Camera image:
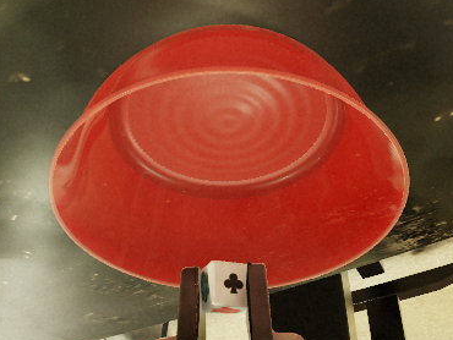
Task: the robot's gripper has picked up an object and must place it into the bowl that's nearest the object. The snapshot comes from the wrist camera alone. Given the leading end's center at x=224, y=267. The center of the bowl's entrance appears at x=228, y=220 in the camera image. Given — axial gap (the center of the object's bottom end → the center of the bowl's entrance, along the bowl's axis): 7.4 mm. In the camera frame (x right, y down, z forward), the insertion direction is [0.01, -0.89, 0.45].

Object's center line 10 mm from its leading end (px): x=224, y=294
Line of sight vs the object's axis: 73.7°
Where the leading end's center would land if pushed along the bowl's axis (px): x=224, y=249

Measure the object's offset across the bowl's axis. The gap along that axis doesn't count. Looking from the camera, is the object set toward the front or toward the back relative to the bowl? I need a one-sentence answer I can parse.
It is set toward the back.

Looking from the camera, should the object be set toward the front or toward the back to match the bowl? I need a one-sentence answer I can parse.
It should be set toward the front.

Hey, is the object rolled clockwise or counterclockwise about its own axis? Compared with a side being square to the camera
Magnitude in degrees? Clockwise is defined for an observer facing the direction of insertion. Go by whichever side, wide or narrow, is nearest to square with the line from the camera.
21.2° clockwise

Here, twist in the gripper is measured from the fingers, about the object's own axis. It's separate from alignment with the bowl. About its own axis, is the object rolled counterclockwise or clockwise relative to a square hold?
Clockwise

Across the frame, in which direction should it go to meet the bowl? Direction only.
right

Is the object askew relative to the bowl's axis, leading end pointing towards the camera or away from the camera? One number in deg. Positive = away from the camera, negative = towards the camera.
-10.3

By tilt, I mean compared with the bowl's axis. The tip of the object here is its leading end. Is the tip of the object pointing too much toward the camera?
Yes
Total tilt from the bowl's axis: 10.3°
